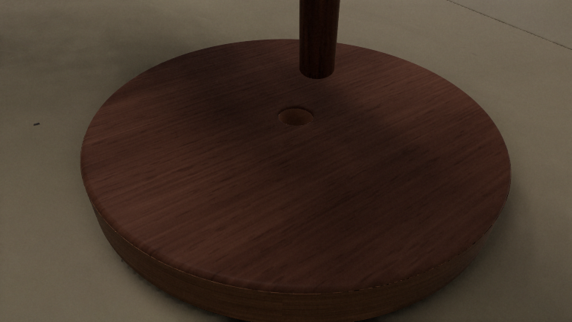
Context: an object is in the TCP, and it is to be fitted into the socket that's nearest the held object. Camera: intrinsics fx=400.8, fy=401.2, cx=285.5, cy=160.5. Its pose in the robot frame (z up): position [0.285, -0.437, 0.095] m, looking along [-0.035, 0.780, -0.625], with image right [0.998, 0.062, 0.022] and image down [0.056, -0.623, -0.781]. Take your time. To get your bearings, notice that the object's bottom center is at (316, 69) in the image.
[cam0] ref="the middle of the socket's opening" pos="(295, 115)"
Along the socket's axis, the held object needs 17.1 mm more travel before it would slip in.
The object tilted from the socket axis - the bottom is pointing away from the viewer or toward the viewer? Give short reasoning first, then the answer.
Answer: If it were straight, the object would be seen about 64° from end-on
It's seen about 55° from end-on
Its rear end leans 64 - 55 = 9° toward the viewer, so its bottom points away from the viewer
So: Away
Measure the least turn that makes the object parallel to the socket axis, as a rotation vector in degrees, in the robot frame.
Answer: [-10, 2, 0]
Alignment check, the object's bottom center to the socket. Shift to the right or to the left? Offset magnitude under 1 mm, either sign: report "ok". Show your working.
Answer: Bottom at (316, 69), socket at (295, 115)
Gap along the axis ≈ 17.1 mm
Pushed straight in, it lands at (313, 112)
Its miss has a component of 17.5 px to the right
Scale that way ≈ 2.74 px/mm
Offset = 17.5 / 2.74 = 6.4 mm
So: Left
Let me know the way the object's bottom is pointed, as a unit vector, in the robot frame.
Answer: [0.03, 0.17, -0.99]
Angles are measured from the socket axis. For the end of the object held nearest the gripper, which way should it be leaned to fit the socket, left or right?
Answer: right
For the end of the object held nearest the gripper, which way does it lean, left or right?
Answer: left
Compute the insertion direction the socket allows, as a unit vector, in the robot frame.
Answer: [0.00, 0.00, -1.00]
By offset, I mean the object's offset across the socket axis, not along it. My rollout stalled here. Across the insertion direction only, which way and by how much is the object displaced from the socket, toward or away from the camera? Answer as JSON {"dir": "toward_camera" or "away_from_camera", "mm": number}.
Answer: {"dir": "away_from_camera", "mm": 2.6}
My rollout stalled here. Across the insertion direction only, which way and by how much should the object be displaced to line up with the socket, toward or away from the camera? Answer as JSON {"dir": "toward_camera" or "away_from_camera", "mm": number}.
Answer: {"dir": "toward_camera", "mm": 2.6}
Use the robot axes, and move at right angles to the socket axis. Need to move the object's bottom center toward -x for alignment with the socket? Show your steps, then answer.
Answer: Move to the right ≈ -6.4 mm, along [1.00, -0.01, 0.00]
Move away from the viewer ≈ -2.6 mm, along [0.01, 1.00, 0.00]
x: -6.4 × 1.0 + -2.6 × 0.01 = -6.4 mm
So: Yes
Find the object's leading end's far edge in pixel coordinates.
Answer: (316, 59)
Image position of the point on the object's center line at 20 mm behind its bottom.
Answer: (318, 14)
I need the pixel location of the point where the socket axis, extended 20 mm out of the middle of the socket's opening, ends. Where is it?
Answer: (298, 63)
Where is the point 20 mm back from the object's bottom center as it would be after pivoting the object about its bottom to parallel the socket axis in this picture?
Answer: (321, 9)
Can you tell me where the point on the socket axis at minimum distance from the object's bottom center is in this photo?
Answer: (297, 71)
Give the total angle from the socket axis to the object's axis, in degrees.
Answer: 10°
